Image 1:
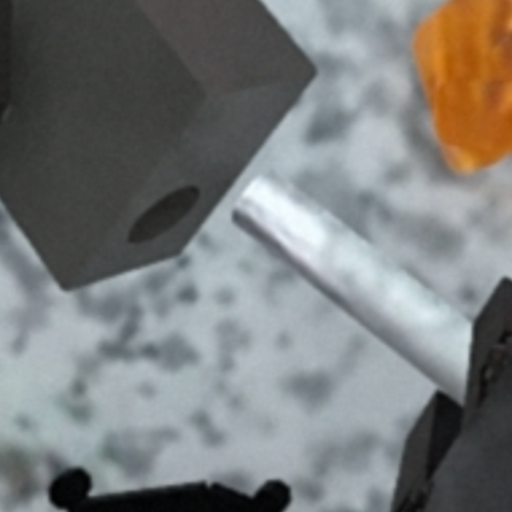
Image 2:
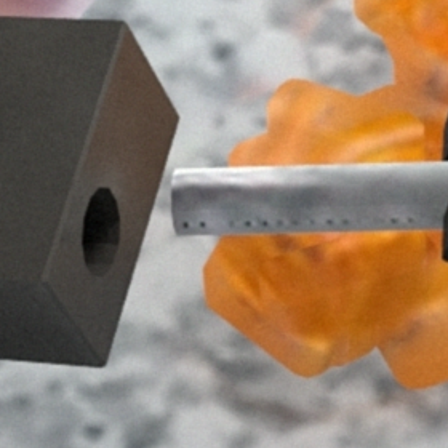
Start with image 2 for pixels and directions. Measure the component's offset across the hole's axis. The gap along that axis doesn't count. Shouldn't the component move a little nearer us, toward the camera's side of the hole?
Yes
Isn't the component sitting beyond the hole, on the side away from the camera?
Yes
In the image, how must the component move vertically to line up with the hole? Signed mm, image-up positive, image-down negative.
-3.9 mm
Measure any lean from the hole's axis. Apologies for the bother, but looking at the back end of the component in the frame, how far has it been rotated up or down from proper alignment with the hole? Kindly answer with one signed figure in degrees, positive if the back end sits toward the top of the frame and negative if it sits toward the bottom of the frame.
+5°
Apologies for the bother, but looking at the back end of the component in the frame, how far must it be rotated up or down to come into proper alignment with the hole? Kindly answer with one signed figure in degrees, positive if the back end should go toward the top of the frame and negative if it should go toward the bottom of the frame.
-5°
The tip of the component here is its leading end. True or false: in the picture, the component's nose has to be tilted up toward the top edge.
True
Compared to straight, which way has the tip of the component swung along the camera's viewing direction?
Toward the camera
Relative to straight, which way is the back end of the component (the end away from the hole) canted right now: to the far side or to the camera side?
Far side
